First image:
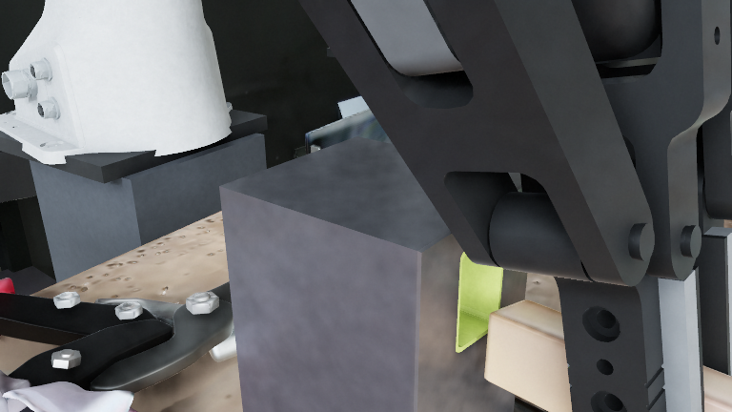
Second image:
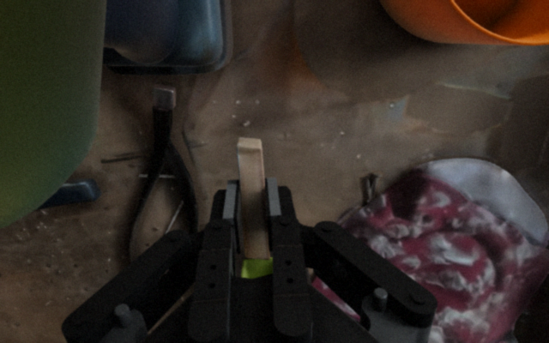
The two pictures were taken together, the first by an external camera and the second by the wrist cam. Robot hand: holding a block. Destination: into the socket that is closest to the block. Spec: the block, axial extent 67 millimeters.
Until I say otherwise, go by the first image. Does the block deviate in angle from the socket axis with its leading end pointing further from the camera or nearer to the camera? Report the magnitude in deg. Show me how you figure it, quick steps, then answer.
If it were straight, the block would be seen about 70° from end-on
It's seen about 65° from end-on
Its back end leans 70 - 65 = 5° nearer to the camera, so its leading end points further from the camera
Answer: Further, 5°
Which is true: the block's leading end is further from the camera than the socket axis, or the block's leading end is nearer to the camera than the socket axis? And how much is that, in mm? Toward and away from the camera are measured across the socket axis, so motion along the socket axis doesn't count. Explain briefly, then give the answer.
The first image: leading end at [500, 337], socket at [481, 291]
The second image: leading end at [258, 252], socket at [260, 270]
Let g be the gap along the axis, d the offset away from the first image's camera, and s the offset downward in the first image
s ≈ 8.4 mm
In the first image it looks 7.4 mm out along the axis: 0.92 g + 0.39 d - 0.01 s = 7.4
In the second image it looks 0.4 mm across the axis (right is positive): -0.77 d + 0.64 s = 0.4
Solving: g = 5.4 mm, d = 6.5 mm
Answer: Further, 6.5 mm
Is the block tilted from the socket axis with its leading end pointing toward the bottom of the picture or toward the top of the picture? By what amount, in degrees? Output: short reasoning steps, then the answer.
Leading end at [500, 337]
10 mm back along its center line: [538, 354]
If it were straight, that would be at [540, 353]
The difference has a component of 2.2 px toward the bottom of the picture
At about 4.49 px/mm, that's 2.2 / 4.49 = 0.5 mm
Its back end leans asin(0.5 / 10) = 3° that way, so its leading end points toward the top of the picture
Answer: Up, 3°
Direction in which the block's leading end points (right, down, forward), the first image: [-0.72, -0.25, 0.65]
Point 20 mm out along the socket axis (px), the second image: [254, 238]
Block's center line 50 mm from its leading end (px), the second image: [253, 171]
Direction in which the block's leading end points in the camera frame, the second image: [0.04, 0.95, 0.32]
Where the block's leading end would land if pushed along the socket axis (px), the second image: [259, 260]
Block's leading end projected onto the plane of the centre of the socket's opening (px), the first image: [479, 329]
